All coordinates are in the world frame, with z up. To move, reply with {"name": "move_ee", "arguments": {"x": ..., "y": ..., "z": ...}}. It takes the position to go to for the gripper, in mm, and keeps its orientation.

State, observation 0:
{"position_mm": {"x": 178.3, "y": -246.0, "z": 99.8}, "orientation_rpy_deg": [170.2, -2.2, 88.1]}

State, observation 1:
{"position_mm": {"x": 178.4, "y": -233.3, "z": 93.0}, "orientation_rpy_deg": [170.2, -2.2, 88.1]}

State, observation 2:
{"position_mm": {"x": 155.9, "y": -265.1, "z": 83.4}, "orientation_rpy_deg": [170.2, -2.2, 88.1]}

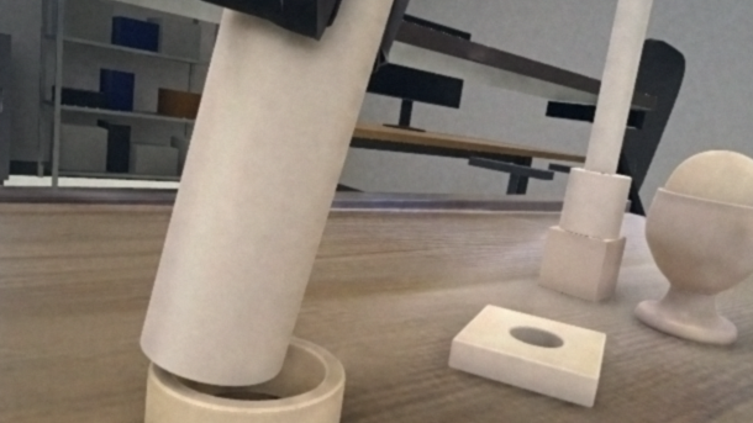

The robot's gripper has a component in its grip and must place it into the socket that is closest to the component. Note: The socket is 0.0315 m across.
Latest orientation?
[170.2, -2.2, 88.1]
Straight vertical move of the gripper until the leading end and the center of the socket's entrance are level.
{"name": "move_ee", "arguments": {"x": 155.9, "y": -265.1, "z": 80.9}}
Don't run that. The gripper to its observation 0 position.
{"name": "move_ee", "arguments": {"x": 178.3, "y": -246.0, "z": 99.8}}
